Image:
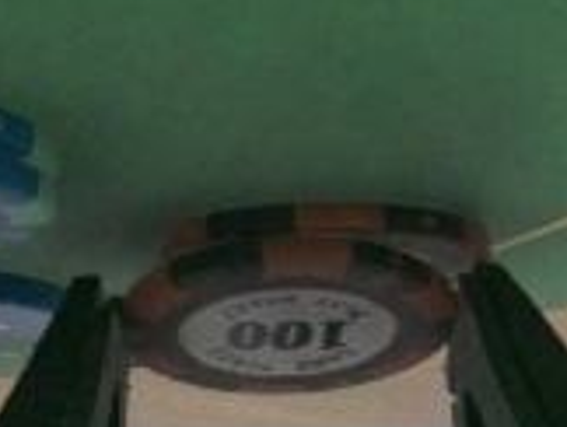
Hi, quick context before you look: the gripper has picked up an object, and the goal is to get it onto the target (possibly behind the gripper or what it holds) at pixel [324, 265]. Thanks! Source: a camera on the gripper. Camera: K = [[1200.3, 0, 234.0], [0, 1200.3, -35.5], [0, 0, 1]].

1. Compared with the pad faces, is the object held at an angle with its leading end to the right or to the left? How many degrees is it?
Can't tell exactly from this view: somewhere between 5° left and 25° right. I'd look again from closer, or from another side.

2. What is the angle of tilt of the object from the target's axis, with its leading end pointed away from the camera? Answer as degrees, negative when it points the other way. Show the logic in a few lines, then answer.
If it were straight, the object would be seen about 81° from end-on
It's seen about 67° from end-on
Its rear end leans 81 - 67 = 14° nearer to the camera, so its leading end points further from the camera
Answer: 14

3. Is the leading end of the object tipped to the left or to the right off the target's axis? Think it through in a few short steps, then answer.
Leading end at (286, 309)
10 mm back along its center line: (291, 393)
If it were straight, that would be at (288, 398)
The difference has a component of 3.4 px to the right
At about 8.74 px/mm, that's 3.4 / 8.74 = 0.4 mm
Its rear end leans asin(0.4 / 10) = 2° that way, so its leading end points to the left
Answer: left
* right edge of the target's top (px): (492, 263)
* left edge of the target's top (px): (159, 267)
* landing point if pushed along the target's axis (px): (285, 265)
